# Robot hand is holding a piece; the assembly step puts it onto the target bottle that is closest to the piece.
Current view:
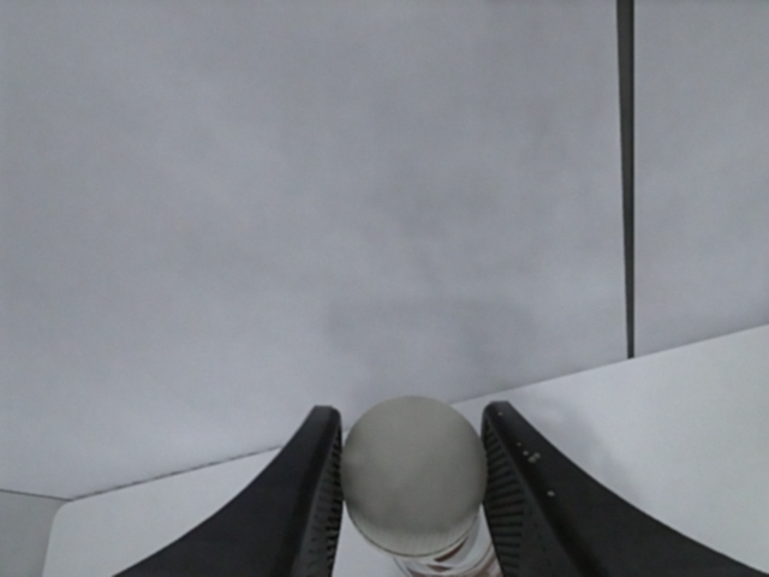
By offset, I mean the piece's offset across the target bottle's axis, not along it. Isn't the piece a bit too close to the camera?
No

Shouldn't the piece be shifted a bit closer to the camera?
Yes

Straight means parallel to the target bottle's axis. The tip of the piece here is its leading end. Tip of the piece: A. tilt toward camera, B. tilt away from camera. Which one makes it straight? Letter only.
A

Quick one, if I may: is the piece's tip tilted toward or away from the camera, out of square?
Away

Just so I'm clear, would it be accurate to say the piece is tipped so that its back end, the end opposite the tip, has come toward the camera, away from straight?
Yes

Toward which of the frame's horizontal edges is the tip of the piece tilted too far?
Toward the bottom edge

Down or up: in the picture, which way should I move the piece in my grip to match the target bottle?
down
